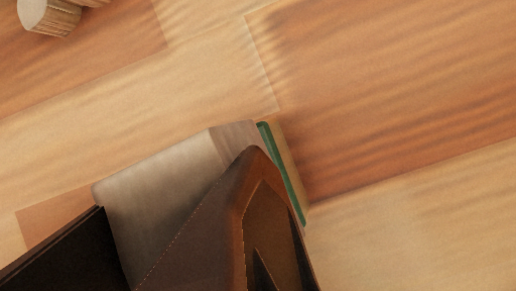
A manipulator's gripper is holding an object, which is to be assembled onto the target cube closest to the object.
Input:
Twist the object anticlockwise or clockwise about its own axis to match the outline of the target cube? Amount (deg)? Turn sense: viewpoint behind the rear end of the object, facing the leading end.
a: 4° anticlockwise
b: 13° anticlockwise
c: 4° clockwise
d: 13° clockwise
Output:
c

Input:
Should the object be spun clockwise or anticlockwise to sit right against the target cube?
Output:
clockwise

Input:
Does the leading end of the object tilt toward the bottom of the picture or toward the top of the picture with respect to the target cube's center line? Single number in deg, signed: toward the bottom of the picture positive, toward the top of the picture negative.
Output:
-2

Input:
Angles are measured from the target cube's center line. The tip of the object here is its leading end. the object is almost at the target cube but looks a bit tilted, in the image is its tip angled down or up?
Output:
its tip is angled up.

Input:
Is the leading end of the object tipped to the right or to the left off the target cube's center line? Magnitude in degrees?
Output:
9° right

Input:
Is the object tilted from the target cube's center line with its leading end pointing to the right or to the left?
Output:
right

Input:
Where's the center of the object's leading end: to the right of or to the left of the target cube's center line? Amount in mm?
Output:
0 mm

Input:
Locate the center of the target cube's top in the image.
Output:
(235, 191)

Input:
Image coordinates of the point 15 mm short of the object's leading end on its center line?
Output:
(201, 211)

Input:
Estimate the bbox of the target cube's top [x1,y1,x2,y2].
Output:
[166, 118, 308, 261]

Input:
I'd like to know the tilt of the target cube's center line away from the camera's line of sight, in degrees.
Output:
13

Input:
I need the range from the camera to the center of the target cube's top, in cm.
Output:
15.4 cm

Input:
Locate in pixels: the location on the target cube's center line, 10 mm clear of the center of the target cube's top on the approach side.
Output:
(228, 197)

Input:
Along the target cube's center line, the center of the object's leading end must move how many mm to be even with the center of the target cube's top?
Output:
Hard to tell when looking along the axis: roughly 0 to 16 mm. A look from the side would settle it.

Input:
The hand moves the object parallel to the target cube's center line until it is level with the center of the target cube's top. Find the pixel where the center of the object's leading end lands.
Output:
(234, 189)
